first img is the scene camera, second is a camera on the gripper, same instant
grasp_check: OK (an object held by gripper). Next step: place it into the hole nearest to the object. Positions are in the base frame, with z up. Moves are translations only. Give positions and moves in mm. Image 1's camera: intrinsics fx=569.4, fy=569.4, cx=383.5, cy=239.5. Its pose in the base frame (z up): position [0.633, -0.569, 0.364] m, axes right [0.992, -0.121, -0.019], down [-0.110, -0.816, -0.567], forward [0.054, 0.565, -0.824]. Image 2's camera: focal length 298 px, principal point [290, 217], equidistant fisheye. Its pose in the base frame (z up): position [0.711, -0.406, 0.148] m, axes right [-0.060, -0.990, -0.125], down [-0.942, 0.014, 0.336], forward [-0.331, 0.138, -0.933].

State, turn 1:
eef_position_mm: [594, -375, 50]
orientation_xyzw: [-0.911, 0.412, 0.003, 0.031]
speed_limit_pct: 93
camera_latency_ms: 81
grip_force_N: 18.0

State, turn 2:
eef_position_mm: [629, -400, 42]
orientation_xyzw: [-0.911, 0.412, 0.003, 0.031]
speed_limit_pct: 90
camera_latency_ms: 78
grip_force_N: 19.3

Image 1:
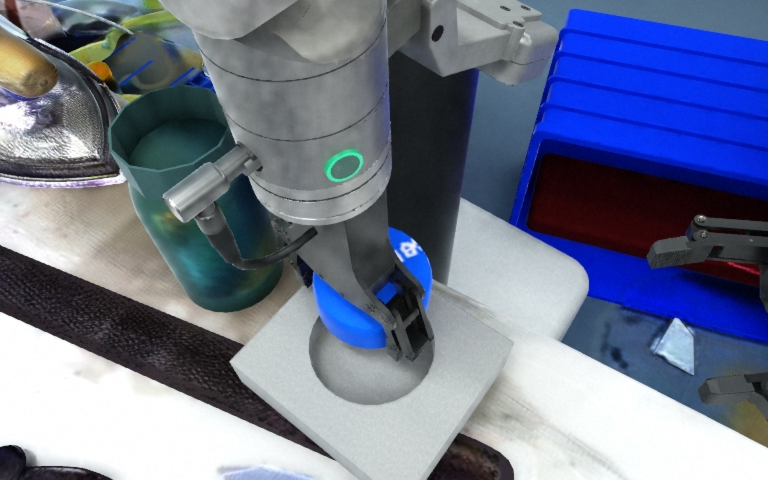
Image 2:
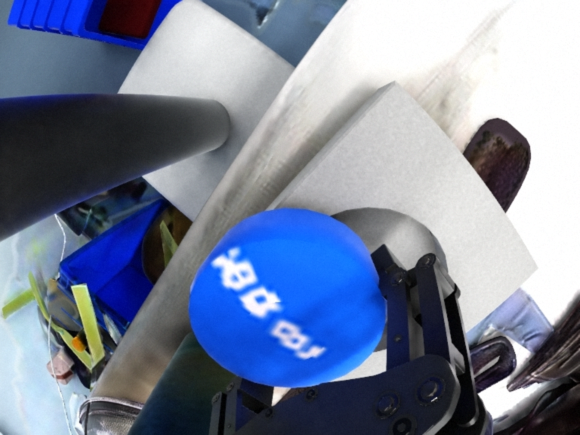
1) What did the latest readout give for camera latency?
78 ms

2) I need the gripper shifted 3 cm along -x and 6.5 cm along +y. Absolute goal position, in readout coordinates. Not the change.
[599, -335, 42]

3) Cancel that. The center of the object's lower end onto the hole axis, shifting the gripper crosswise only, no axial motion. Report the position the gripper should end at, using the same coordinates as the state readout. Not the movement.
[625, -432, 42]

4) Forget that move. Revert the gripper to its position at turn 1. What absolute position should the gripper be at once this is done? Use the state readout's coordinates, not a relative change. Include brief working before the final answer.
Now at [629, -400, 42]
Move by [-35, 25, 8]
x: 629 - 35 = 594
y: -400 + 25 = -375
z: 42 + 8 = 50
Answer: [594, -375, 50]
